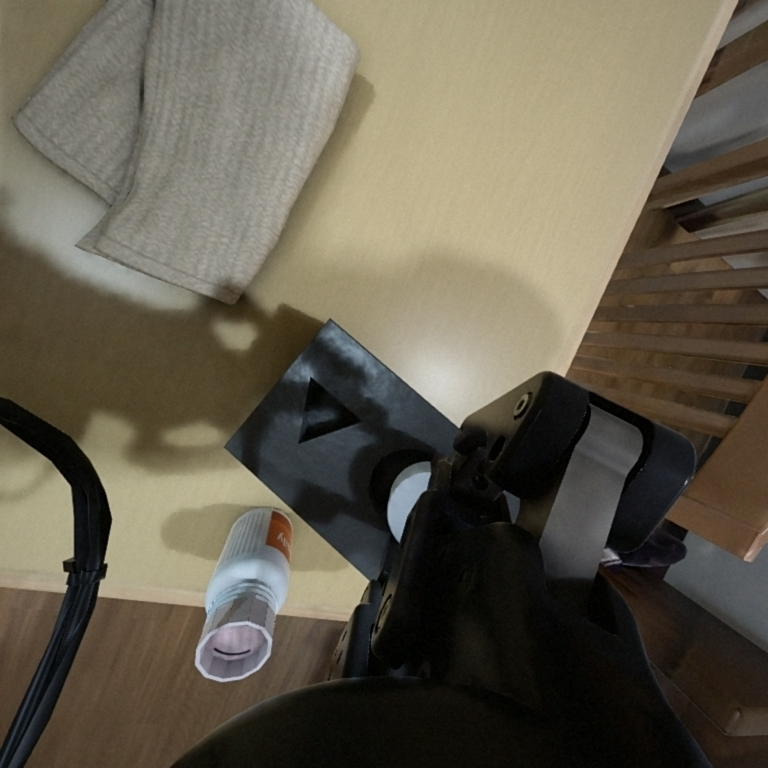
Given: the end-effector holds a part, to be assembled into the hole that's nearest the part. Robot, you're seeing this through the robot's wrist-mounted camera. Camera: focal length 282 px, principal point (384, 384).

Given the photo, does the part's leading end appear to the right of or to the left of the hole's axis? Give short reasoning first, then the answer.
Leading end at (429, 500), hole at (409, 489)
Gap along the axis ≈ 6.7 mm
Pushed straight in, it lands at (428, 496)
Its miss has a component of 18.6 px to the right
Scale that way ≈ 1.73 px/mm
Offset = 18.6 / 1.73 = 10.8 mm
Final answer: Right
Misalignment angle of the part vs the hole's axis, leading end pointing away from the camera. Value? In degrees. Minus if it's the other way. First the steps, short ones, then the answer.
If it were straight, the part would be seen about 23° from end-on
It's seen about 23° from end-on
Its tail end leans 23 - 23 = 0°
Final answer: 0
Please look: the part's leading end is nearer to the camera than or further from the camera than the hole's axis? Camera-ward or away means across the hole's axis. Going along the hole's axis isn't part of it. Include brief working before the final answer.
Leading end at (429, 500), hole at (409, 489)
Gap along the axis ≈ 6.7 mm
Pushed straight in, it lands at (428, 496)
Its miss has a component of 7.6 px further from the camera
Scale that way ≈ 1.73 px/mm
Offset = 7.6 / 1.73 = 4.4 mm
Final answer: Further
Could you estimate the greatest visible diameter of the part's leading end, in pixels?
82 px
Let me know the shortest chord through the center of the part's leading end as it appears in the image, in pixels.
77 px
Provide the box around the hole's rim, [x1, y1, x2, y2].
[368, 448, 450, 530]
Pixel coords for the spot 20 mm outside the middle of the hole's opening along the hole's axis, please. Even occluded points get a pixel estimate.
(409, 504)
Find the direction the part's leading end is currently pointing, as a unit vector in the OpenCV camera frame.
[0.12, -0.02, 0.99]
